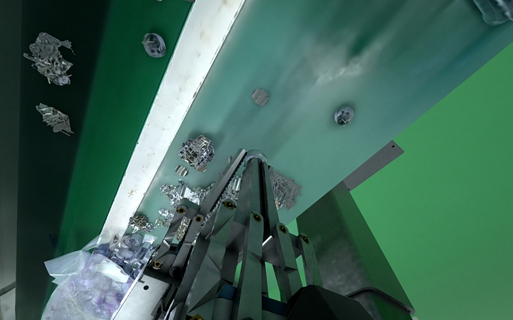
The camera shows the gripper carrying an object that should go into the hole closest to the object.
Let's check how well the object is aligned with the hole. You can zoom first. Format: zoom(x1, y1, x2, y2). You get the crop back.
zoom(190, 120, 290, 220)
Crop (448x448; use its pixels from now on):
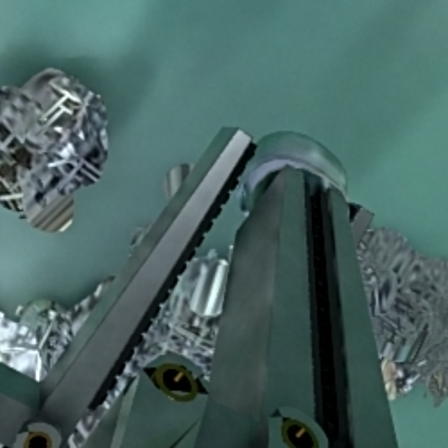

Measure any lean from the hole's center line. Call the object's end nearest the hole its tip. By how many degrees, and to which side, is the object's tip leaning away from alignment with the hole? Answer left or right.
4.0 degrees, left

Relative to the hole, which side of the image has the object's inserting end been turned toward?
Left

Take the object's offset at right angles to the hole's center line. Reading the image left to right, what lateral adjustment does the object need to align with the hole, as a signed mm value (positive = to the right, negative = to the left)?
-2 mm

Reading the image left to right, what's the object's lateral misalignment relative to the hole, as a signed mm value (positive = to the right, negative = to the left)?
+2 mm
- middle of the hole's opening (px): [291, 201]
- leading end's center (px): [299, 206]
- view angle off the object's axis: 31.7°
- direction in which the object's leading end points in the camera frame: [-0.02, -0.50, 0.87]
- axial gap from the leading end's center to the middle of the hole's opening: 2 mm
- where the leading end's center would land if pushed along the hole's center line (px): [300, 202]
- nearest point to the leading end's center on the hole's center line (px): [290, 205]
